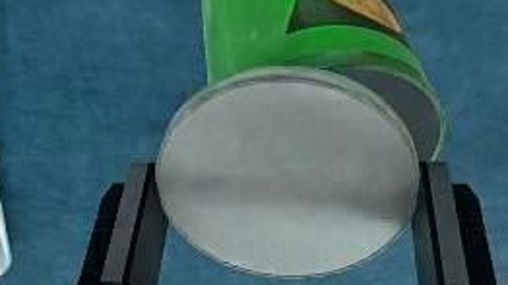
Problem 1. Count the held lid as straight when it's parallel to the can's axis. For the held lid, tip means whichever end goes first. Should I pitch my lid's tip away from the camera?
No.
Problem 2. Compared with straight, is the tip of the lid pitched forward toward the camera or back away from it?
The tip is pitched back away from the camera.
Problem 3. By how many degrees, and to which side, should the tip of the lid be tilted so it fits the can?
8.4° to the left
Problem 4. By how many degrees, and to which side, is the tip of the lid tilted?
8.4° to the right
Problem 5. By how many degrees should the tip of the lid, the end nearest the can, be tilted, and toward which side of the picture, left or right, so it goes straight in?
8.4° to the left
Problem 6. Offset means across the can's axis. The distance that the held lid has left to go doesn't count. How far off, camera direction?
6.1 mm too close to the camera.
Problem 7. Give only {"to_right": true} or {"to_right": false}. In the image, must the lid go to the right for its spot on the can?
{"to_right": true}
